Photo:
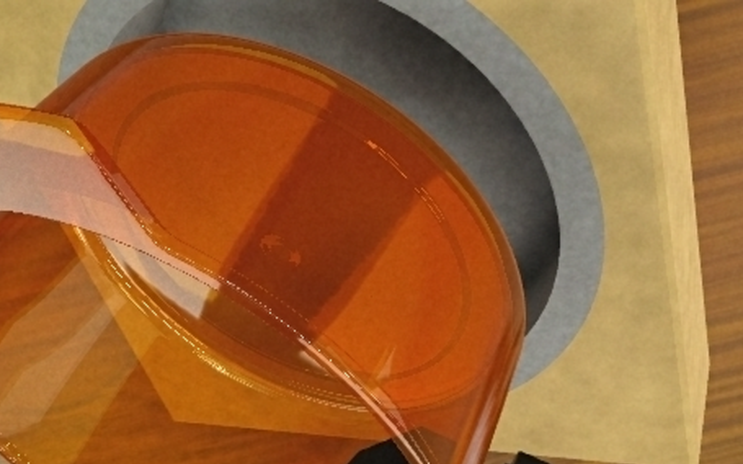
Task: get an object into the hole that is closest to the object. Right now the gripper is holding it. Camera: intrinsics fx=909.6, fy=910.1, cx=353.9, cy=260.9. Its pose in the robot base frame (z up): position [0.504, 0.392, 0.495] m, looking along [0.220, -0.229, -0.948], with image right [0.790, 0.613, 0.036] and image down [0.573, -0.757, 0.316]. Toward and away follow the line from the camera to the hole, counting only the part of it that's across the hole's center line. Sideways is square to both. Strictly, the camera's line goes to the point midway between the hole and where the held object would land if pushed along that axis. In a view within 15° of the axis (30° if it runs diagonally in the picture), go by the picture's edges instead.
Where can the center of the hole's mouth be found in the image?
(309, 213)
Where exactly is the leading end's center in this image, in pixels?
(282, 249)
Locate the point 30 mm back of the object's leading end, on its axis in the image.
(186, 394)
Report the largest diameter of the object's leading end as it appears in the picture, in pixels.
508 px
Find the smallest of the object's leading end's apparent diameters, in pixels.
310 px
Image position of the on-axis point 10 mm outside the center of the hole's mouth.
(286, 248)
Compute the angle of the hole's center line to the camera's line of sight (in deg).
44.7°
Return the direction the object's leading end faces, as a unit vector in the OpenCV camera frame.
[0.39, -0.68, 0.62]
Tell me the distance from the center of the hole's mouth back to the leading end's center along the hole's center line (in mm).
15.9 mm
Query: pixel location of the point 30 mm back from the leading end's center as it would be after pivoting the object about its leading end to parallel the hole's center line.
(193, 385)
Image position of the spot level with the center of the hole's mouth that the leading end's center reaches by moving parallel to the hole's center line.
(320, 191)
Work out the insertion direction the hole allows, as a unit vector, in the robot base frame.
[0.07, 0.53, -0.85]
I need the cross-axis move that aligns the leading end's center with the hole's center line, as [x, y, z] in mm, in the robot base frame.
[1.3, -4.9, -2.9]
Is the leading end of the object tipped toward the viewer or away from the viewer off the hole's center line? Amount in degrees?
toward, 5.7°
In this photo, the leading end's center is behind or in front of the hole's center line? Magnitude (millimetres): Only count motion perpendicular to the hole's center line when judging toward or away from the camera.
in front, 5.8 mm
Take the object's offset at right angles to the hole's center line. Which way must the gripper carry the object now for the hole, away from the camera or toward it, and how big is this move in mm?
Away from the camera, 5.8 mm.
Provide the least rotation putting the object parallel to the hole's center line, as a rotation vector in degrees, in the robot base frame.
[-6, 0, -1]
